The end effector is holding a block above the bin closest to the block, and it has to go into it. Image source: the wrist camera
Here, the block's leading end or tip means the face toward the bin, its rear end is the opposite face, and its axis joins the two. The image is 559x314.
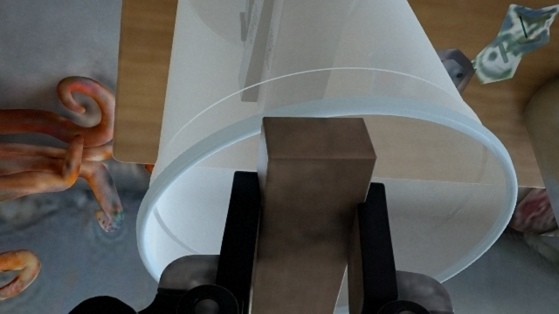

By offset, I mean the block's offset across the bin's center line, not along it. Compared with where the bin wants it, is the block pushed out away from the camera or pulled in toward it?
Pulled in
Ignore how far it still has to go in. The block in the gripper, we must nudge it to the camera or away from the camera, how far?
Away from the camera, 21 mm.
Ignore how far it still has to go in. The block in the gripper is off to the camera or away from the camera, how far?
To the camera, 21 mm.
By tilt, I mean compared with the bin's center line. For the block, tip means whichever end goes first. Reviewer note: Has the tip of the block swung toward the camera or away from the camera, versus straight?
The tip has swung 8° away from the camera.
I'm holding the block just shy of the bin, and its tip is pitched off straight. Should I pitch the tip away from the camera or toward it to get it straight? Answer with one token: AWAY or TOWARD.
TOWARD
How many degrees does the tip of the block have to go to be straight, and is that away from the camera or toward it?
8°, toward the camera
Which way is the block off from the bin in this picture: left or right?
left
